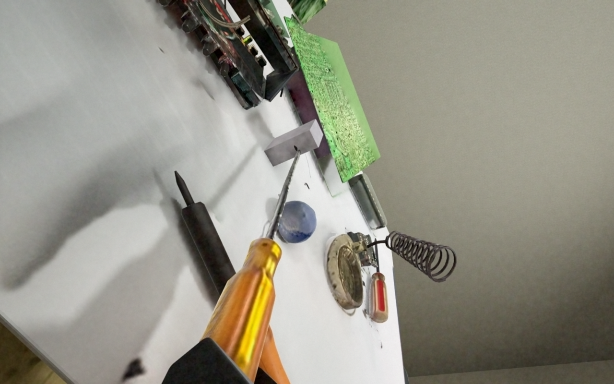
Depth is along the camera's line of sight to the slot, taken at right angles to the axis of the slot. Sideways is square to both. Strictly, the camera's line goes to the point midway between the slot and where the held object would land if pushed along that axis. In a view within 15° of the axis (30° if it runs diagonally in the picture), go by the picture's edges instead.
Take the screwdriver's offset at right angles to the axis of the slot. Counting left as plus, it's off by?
-4 mm

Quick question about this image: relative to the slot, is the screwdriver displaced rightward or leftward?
It's displaced rightward.

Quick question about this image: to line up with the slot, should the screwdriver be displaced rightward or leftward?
It should be displaced leftward.

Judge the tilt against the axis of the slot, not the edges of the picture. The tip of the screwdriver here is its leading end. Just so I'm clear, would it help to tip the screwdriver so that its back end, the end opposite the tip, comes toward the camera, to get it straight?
Yes

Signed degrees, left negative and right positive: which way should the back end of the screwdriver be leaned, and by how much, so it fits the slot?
-3°
